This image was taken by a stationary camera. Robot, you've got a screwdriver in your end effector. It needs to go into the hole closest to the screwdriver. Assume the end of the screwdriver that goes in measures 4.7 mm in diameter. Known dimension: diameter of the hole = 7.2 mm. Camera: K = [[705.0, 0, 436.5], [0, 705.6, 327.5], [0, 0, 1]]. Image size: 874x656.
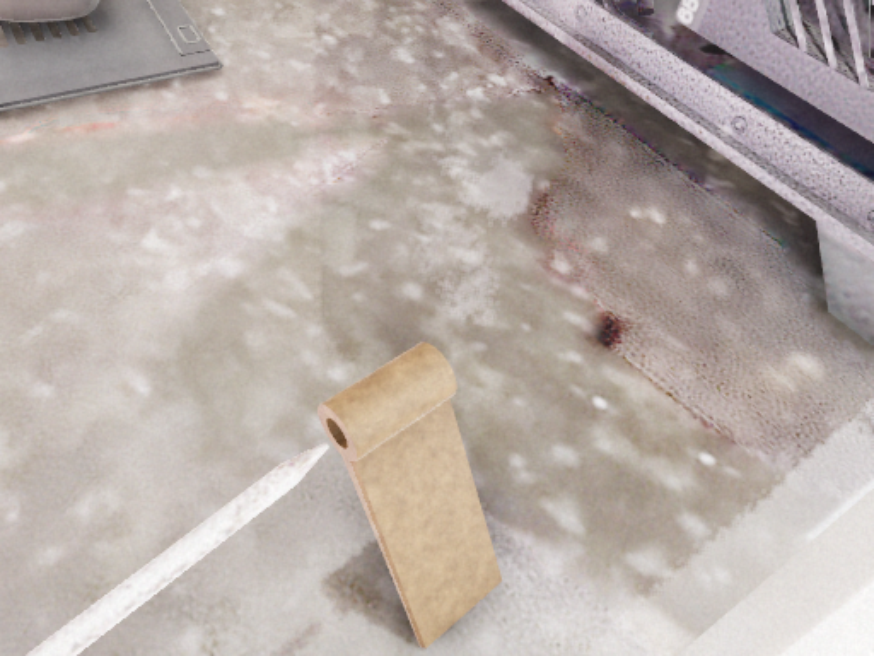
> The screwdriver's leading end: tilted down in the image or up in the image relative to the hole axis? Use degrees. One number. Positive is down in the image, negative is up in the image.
-4

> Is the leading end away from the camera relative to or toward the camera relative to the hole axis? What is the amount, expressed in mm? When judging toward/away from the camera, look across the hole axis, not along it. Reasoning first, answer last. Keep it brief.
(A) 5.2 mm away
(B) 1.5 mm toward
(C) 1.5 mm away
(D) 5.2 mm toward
Leading end at (327, 444), hole at (336, 433)
Gap along the axis ≈ 4.5 mm
Pushed straight in, it lands at (345, 432)
Its miss has a component of 8.0 px toward the camera
Scale that way ≈ 1.53 px/mm
Offset = 8.0 / 1.53 = 5.2 mm
Final answer: D

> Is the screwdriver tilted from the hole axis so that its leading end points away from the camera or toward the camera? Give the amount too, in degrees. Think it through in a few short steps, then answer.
If it were straight, the screwdriver would be seen about 74° from end-on
It's seen about 76° from end-on
Its rear end leans 76 - 74 = 2° away from the camera, so its leading end points toward the camera
Final answer: toward, 2°
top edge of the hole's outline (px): (327, 417)
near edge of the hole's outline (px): (341, 430)
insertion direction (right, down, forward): [0.75, -0.46, 0.48]
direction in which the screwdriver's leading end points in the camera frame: [0.72, -0.52, 0.45]
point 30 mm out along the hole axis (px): (201, 520)
